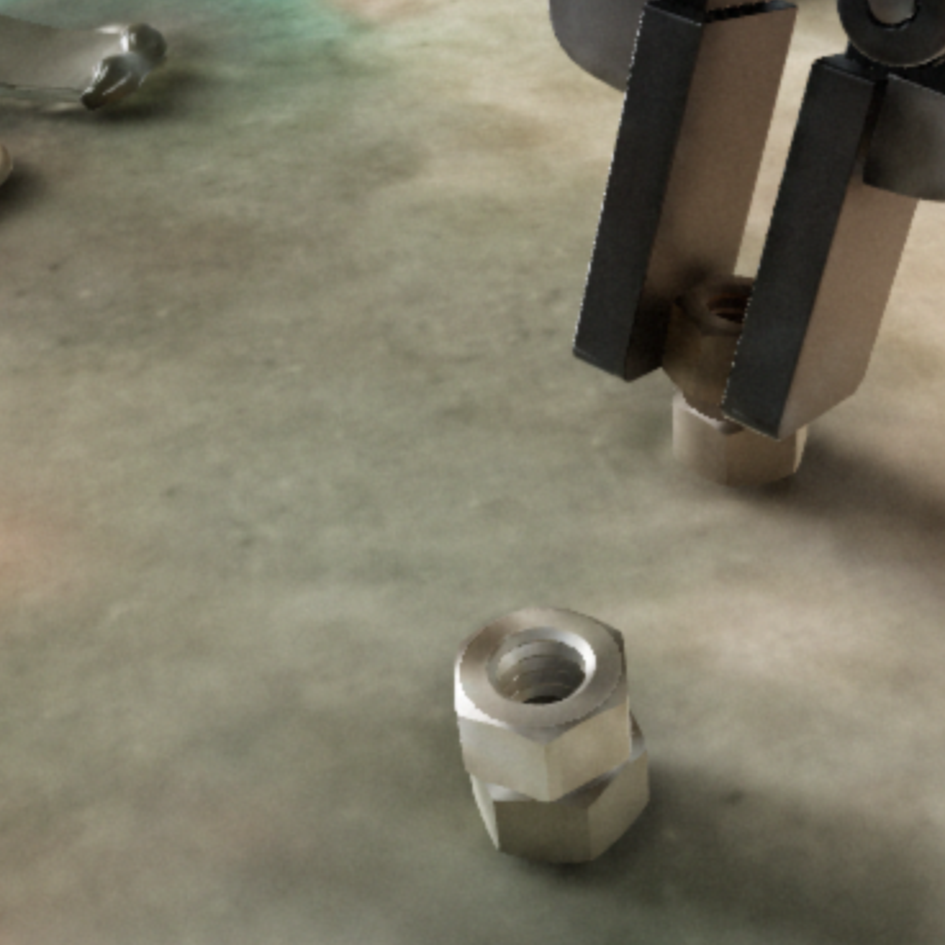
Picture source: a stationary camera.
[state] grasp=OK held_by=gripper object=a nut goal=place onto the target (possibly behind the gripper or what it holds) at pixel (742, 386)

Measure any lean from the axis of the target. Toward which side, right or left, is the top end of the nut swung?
right
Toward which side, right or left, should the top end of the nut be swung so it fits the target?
left
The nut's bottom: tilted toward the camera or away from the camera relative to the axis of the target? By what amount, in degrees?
toward, 7°
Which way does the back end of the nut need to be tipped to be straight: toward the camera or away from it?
The back end needs to be tipped toward the camera.
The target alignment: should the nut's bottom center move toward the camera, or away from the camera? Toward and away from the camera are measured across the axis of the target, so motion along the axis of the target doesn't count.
away
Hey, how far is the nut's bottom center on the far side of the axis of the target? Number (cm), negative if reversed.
-0.30
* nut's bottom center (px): [729, 375]
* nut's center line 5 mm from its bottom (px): [737, 335]
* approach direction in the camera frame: [-0.01, 0.76, 0.65]
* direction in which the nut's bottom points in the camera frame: [-0.17, 0.82, 0.54]
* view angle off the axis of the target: 53°
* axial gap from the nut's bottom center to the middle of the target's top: 0.37 cm
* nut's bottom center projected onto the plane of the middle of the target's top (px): [728, 402]
